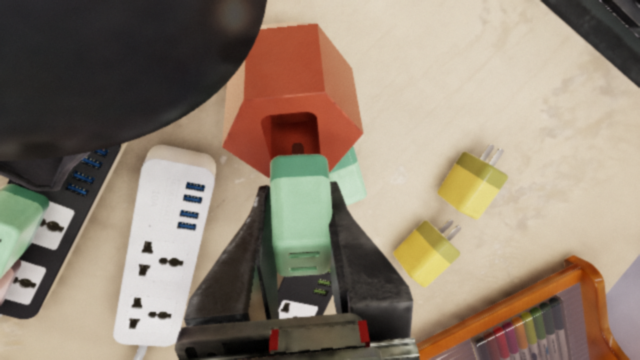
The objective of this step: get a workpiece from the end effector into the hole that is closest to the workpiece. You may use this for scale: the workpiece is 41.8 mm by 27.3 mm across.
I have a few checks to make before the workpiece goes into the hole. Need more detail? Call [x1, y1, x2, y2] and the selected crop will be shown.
[190, 60, 400, 270]
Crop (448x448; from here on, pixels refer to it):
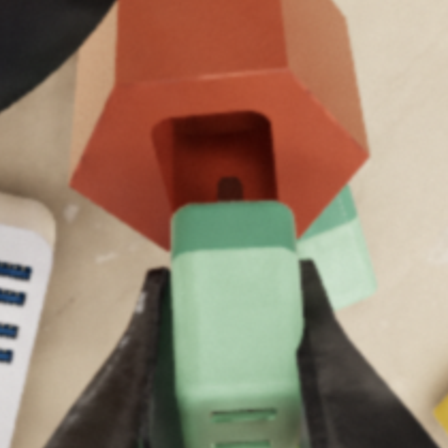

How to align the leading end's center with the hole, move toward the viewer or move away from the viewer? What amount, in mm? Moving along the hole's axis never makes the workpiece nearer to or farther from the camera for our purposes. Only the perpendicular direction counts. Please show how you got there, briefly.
Leading end at (229, 193), hole at (219, 173)
Gap along the axis ≈ 3.9 mm
Pushed straight in, it lands at (228, 181)
Its miss has a component of 8.7 px away from the viewer
Scale that way ≈ 2.54 px/mm
Offset = 8.7 / 2.54 = 3.4 mm
Final answer: Toward, 3.4 mm

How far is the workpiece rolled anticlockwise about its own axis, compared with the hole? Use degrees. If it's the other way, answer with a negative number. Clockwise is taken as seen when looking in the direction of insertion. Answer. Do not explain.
-6

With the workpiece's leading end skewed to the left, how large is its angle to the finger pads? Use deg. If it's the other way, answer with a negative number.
0

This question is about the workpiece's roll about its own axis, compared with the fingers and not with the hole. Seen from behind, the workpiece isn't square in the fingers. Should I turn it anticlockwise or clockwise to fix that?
anticlockwise

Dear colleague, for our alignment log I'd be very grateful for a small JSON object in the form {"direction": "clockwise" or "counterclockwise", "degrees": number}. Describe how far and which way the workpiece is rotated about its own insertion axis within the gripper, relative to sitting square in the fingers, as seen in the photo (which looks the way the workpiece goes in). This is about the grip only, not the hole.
{"direction": "clockwise", "degrees": 5}
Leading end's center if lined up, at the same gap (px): (219, 185)
